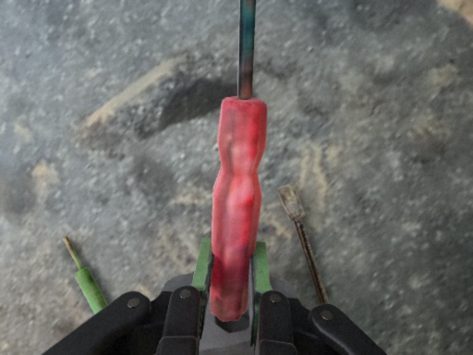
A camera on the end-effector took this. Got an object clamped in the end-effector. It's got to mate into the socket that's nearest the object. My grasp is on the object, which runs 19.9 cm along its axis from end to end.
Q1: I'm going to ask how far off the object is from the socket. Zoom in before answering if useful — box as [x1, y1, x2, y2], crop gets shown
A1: [160, 135, 380, 355]
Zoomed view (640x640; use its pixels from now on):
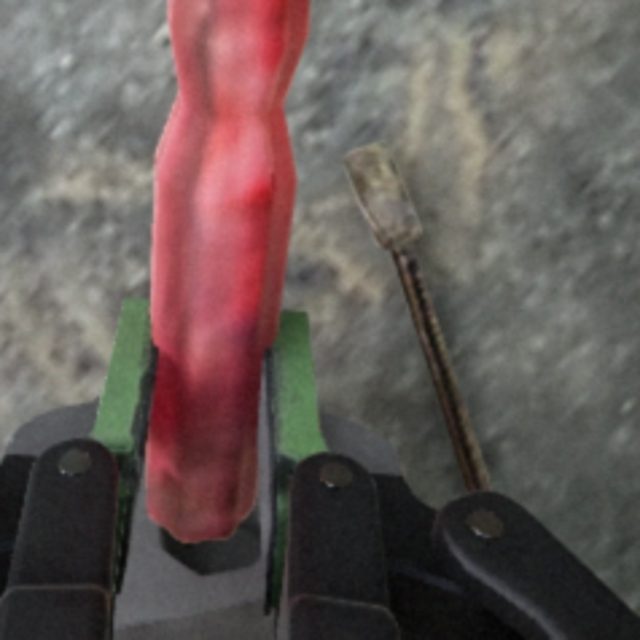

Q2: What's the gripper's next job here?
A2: Tilt the object's back end 8° left, pivoting on its leading end. Shift the object 0.36 cm right and 0.96 cm to the far side. Then push it straight in.
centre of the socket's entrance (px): (217, 512)
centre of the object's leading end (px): (199, 498)
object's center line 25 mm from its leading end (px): (205, 412)
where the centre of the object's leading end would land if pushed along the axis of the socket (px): (208, 554)
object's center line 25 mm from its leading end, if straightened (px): (187, 417)
